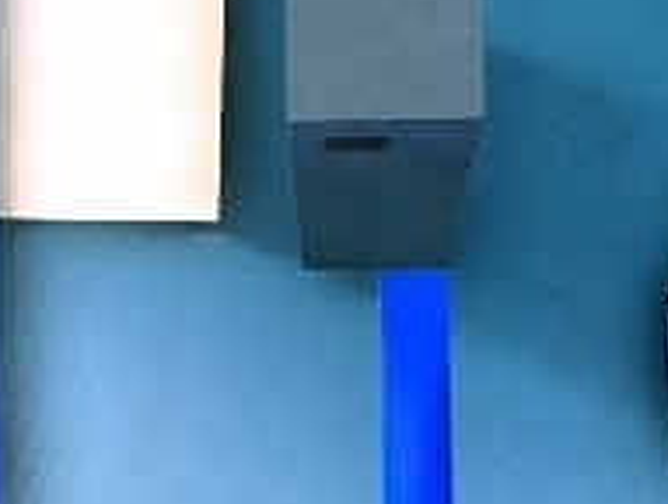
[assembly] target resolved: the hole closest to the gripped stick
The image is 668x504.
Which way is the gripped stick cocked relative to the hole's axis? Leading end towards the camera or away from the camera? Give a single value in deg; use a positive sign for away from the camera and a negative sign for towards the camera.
13.3

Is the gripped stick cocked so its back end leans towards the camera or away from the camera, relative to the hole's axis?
Towards

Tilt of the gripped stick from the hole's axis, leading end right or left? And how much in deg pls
0.0 degrees

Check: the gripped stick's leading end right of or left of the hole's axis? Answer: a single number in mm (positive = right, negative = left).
7.1

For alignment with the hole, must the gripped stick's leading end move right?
No
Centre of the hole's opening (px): (354, 144)
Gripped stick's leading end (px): (414, 274)
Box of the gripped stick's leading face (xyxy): [380, 271, 449, 277]
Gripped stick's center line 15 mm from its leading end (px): (416, 390)
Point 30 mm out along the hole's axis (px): (357, 391)
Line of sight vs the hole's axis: 74.3 degrees
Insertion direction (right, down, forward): [-0.01, -1.00, 0.04]
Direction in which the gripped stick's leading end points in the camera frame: [0.00, -0.96, 0.27]
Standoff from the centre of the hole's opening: 15.9 mm
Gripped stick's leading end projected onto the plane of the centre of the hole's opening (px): (413, 144)
